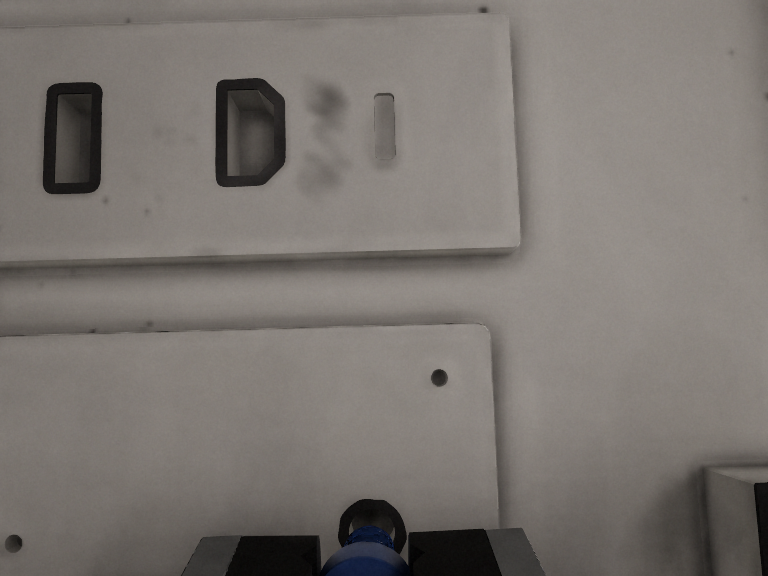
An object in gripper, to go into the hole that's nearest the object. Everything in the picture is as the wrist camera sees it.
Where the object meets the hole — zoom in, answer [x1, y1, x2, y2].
[290, 416, 450, 576]
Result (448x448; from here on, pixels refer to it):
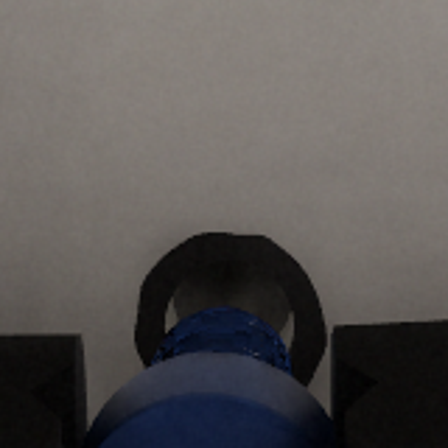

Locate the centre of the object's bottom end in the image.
(222, 378)

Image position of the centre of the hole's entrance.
(229, 327)

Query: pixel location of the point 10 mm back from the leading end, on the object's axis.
(217, 427)

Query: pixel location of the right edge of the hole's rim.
(294, 327)

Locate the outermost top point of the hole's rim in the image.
(229, 260)

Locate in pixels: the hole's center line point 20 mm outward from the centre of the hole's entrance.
(220, 413)

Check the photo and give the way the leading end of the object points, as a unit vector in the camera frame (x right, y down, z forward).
[0.00, 0.14, 0.99]

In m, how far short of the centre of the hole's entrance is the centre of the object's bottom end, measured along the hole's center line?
Can't tell exactly from nearly end-on: probably 0.0150 to 0.0300 m. A side view would help.

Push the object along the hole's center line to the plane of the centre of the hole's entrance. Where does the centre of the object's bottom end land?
(231, 294)

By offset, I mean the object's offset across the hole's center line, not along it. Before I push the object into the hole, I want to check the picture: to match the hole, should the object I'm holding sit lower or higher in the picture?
lower

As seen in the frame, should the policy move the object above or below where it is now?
Below
